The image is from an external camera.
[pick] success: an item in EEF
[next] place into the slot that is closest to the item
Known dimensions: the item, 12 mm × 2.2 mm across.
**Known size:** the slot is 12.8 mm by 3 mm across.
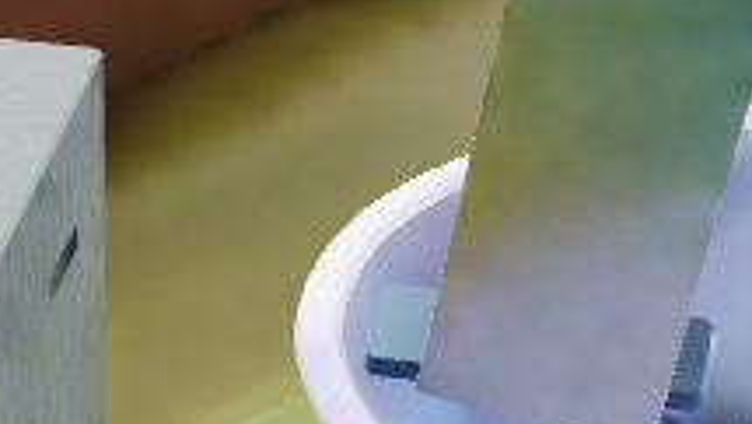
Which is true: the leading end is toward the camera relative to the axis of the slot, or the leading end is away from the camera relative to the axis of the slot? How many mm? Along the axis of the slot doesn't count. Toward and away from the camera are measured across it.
1.5 mm away

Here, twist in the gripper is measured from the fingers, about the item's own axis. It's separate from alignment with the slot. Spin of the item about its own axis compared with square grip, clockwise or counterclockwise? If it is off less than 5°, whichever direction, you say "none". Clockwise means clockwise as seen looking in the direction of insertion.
counterclockwise

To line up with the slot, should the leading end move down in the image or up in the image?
up

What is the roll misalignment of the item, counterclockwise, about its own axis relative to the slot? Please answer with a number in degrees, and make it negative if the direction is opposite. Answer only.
11
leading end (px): (370, 327)
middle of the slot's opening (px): (63, 264)
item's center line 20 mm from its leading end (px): (567, 348)
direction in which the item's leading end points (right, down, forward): [-0.97, -0.12, 0.20]
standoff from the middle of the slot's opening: 31.9 mm
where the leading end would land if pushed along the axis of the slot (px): (63, 292)
